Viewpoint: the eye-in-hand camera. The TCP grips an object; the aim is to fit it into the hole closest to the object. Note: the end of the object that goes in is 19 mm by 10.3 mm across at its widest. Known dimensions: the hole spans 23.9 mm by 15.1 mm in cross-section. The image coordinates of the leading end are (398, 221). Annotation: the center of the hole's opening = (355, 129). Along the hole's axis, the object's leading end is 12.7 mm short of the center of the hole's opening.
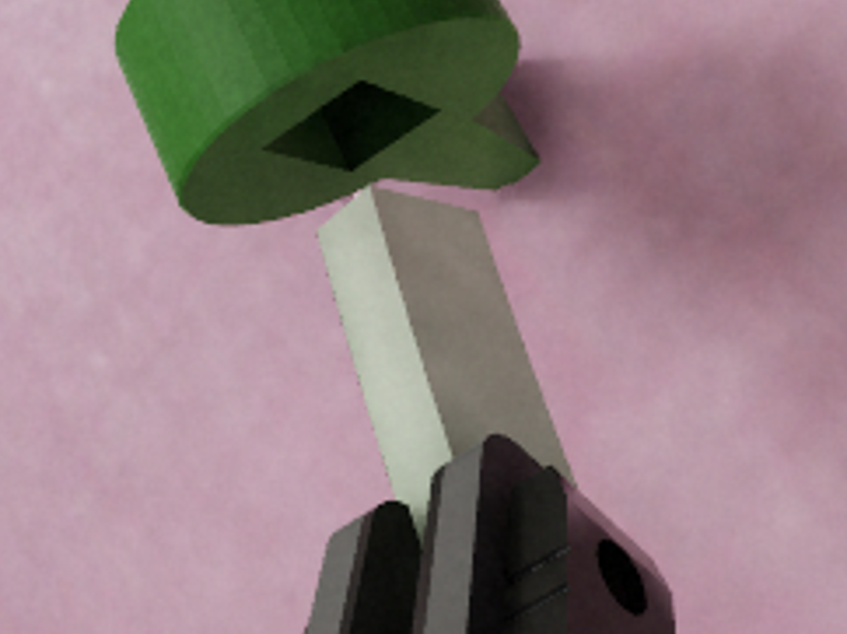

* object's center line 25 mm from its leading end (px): (469, 415)
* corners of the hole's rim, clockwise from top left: (260, 149), (360, 79), (441, 110), (350, 171)
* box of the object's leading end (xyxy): [315, 184, 478, 253]
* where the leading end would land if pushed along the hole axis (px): (353, 132)

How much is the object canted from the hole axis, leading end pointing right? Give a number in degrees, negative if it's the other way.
+6.3

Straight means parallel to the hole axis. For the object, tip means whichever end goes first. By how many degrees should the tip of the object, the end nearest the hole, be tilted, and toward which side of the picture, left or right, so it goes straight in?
6.3° to the left

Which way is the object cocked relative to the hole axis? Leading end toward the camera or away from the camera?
away

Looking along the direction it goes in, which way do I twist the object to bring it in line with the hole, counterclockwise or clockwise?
Twist it 14.5° clockwise.

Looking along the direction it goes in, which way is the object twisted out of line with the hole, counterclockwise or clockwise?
It's twisted 14.5° counterclockwise out of line.
